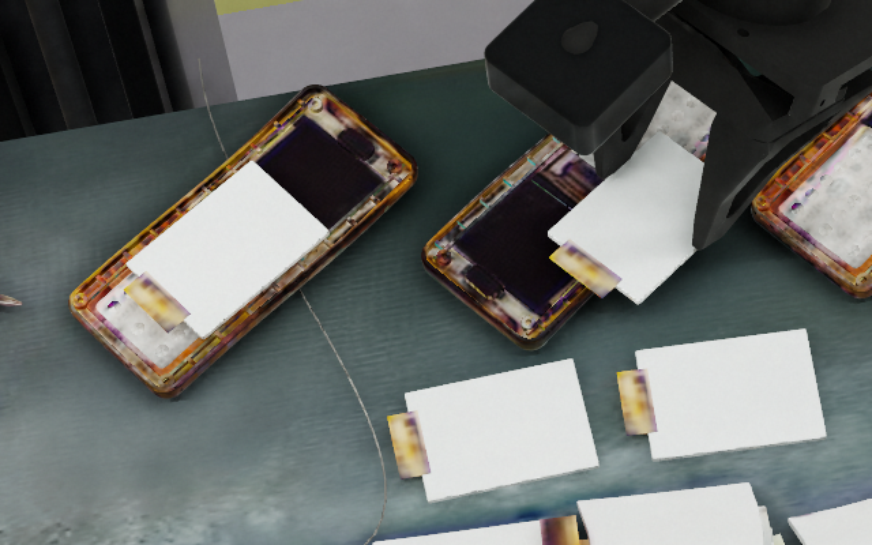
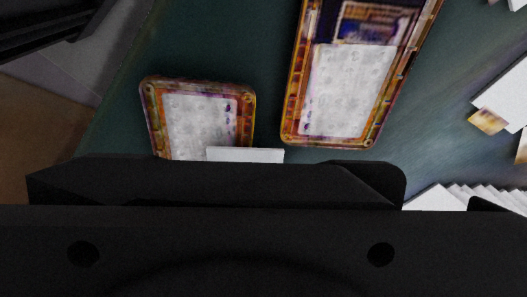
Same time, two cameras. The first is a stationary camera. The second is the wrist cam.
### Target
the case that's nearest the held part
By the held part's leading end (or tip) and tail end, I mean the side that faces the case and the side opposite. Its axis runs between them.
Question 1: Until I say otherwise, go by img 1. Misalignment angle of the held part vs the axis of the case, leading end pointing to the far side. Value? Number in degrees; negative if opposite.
-3

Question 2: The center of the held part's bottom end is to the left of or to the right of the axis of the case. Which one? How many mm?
right, 18.2 mm

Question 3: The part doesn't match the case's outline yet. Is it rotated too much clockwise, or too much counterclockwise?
It's rotated too much counterclockwise.

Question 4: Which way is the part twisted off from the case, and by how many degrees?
Counterclockwise, 2°

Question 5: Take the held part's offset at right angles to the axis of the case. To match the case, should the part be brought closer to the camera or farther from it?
Farther

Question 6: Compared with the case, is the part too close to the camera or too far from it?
Too close

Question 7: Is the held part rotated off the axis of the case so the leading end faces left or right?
left
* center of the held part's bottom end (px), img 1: (648, 218)
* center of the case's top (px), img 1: (594, 187)
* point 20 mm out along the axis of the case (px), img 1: (592, 156)
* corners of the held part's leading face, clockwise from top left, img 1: (546, 235), (659, 133), (750, 200), (638, 305)
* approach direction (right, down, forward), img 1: [0.07, 0.50, 0.86]
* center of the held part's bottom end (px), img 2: (244, 187)
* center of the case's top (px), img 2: (203, 178)
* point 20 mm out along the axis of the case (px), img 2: (197, 204)
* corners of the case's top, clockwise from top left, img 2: (132, 76), (257, 86), (244, 236), (170, 234)
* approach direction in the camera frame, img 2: [-0.03, -0.61, 0.79]
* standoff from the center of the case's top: 6.7 mm
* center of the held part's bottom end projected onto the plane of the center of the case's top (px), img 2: (244, 179)
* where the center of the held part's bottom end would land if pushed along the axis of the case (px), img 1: (649, 228)

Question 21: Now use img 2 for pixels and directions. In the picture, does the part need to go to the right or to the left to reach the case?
It needs to go to the left.

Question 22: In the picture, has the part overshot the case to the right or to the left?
It has overshot to the right.
